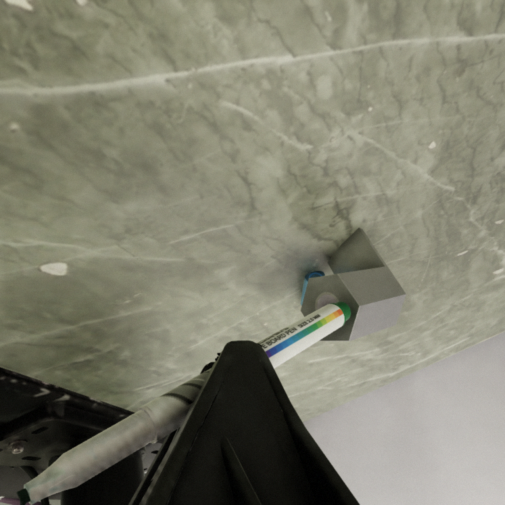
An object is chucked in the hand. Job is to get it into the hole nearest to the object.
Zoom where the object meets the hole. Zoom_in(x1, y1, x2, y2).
zoom_in(250, 240, 410, 400)
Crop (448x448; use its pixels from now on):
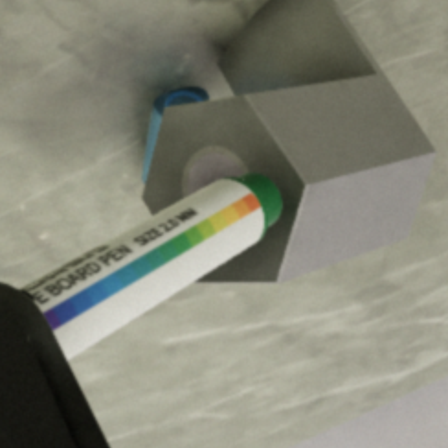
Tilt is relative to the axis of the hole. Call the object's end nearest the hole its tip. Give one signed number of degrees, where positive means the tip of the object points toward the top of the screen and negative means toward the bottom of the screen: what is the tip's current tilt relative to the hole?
9.3
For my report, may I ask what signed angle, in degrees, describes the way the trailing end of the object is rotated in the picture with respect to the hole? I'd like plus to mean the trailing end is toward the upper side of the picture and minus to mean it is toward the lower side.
-9.3°
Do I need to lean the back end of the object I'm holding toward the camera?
No.
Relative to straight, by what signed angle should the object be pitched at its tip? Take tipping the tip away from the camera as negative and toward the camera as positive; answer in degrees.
+1.5°
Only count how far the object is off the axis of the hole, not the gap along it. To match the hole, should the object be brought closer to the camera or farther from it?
Farther
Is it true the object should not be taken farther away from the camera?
No
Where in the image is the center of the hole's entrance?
(217, 192)
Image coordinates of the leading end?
(258, 198)
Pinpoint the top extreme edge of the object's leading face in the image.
(248, 171)
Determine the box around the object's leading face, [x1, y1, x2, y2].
[234, 171, 283, 225]
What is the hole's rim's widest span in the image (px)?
79 px
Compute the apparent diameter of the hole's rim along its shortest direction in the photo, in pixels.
60 px
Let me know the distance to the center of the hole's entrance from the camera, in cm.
19.0 cm
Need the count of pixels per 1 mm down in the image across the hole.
6.2
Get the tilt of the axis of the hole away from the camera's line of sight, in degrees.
39.1°
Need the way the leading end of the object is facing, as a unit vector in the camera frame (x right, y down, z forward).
[0.68, -0.20, 0.70]
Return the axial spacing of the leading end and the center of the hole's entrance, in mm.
1.9 mm
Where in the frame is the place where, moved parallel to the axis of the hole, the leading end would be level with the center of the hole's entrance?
(265, 196)
